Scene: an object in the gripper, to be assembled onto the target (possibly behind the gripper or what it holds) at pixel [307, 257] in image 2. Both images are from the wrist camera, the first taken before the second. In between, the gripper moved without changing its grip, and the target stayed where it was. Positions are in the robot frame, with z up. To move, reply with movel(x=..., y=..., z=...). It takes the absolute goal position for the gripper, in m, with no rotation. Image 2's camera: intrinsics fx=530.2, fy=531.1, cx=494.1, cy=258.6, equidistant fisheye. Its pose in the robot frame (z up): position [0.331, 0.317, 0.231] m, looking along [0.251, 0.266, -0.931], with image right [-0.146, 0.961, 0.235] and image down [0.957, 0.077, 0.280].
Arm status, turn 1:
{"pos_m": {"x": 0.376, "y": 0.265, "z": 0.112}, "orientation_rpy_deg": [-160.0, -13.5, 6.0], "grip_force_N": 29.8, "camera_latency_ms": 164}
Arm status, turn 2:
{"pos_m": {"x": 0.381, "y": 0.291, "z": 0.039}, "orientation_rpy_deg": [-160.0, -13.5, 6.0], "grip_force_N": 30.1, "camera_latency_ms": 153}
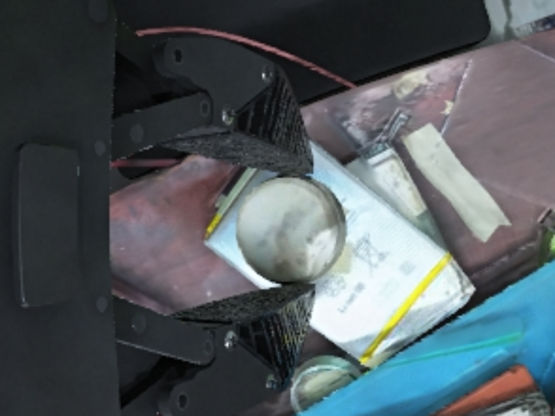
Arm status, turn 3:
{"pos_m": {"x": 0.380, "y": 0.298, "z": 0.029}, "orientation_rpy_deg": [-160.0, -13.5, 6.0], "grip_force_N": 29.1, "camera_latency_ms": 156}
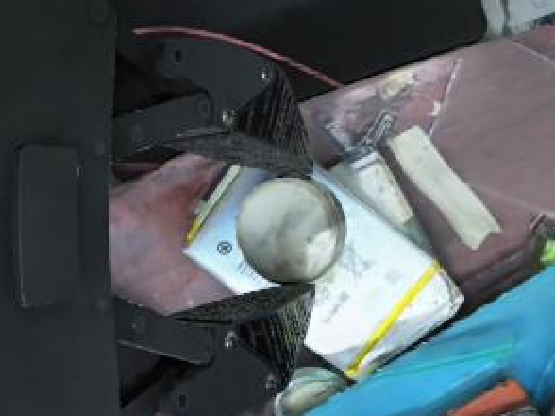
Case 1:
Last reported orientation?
[-160.0, -13.5, 6.0]
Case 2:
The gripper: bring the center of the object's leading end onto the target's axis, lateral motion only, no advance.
movel(x=0.395, y=0.303, z=0.029)
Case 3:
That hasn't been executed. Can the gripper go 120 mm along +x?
movel(x=0.500, y=0.298, z=0.029)
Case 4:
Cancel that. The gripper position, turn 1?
{"x": 0.376, "y": 0.265, "z": 0.112}
